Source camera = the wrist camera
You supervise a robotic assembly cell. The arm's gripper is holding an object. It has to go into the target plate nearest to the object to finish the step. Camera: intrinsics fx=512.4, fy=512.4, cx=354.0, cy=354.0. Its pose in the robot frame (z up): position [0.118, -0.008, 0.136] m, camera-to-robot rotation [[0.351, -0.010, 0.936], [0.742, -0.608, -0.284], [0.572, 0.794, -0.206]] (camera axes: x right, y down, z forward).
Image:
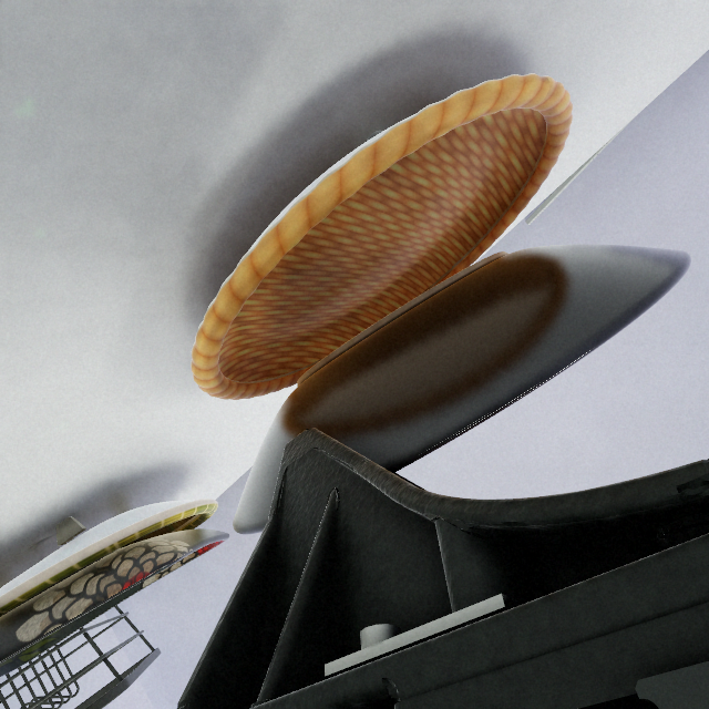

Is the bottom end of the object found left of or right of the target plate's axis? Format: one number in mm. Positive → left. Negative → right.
+8.5

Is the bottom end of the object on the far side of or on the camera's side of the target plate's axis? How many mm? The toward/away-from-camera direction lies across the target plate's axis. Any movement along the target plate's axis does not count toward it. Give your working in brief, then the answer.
Leading end at (398, 319), target plate at (391, 277)
Gap along the axis ≈ 13.9 mm
Pushed straight in, it lands at (379, 294)
Its miss has a component of 5.9 px away from the camera
Scale that way ≈ 0.64 px/mm
Offset = 5.9 / 0.64 = 9.2 mm
So: Far side, 9.2 mm

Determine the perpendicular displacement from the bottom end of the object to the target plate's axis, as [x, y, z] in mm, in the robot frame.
[-7.8, 9.9, 0.0]

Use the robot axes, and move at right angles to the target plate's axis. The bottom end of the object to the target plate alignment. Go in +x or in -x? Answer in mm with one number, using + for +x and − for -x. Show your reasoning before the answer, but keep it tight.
Move right ≈ 8.5 mm, along [0.16, 0.99, 0.00]
Move away from the camera ≈ -9.3 mm, along [0.99, -0.16, 0.00]
x: 8.5 × 0.16 + -9.3 × 0.99 = -7.8 mm
So: -7.8

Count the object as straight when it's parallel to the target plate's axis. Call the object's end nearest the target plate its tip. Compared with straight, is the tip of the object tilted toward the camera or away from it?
The tip is tilted 8° toward the camera.

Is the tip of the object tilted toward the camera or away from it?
toward

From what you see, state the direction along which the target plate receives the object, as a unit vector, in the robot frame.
[0.00, 0.00, -1.00]

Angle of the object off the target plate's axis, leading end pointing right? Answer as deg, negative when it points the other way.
+5

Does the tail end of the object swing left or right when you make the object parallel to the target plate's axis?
Right

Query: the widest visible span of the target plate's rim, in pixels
423 px

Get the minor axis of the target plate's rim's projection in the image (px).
128 px

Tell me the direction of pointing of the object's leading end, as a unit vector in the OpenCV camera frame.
[-0.53, -0.85, 0.05]

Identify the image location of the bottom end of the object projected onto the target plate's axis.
(411, 303)
